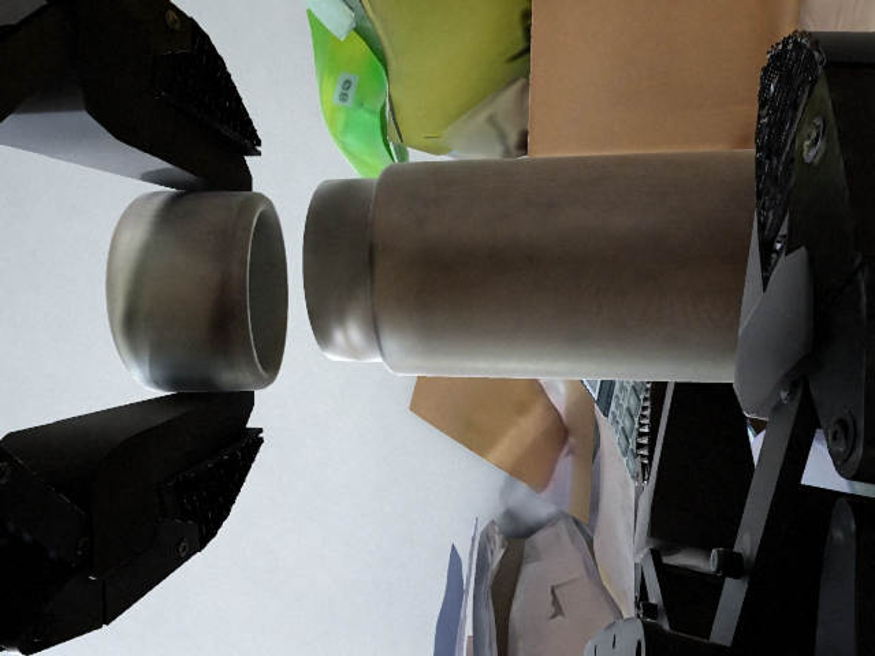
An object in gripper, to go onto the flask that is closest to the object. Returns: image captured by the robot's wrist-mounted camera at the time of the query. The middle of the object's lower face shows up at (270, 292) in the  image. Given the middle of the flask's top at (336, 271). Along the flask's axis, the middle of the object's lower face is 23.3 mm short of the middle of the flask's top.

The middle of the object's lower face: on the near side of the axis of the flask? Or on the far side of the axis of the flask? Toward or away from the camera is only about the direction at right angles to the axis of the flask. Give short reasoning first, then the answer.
Leading end at (270, 292), flask at (336, 271)
Gap along the axis ≈ 23.3 mm
Pushed straight on, it lands at (341, 291)
Its miss has a component of 4.4 px to the far side
Scale that way ≈ 1.08 px/mm
Offset = 4.4 / 1.08 = 4.1 mm
Answer: far side

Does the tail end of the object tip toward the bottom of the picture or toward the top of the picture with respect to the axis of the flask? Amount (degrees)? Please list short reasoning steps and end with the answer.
Leading end at (270, 292)
30 mm back along its center line: (172, 291)
If it were straight, that would be at (184, 292)
The difference has a component of 1.6 px toward the top of the picture
At about 3.13 px/mm, that's 1.6 / 3.13 = 0.5 mm
Its tail end leans asin(0.5 / 30) = 1° that way, so its leading end points toward the bottom of the picture
Answer: up, 1°

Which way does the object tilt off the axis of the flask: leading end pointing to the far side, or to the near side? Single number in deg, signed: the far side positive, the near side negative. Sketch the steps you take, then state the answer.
Leading end at (270, 292)
30 mm back along its center line: (172, 291)
If it were straight, that would be at (184, 292)
The difference has a component of 13.7 px to the near side
At about 1.96 px/mm, that's 13.7 / 1.96 = 7.0 mm
Its tail end leans asin(7.0 / 30) = 13° that way, so its leading end points to the far side
Answer: 13
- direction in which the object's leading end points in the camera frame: [1.00, 0.00, 0.09]
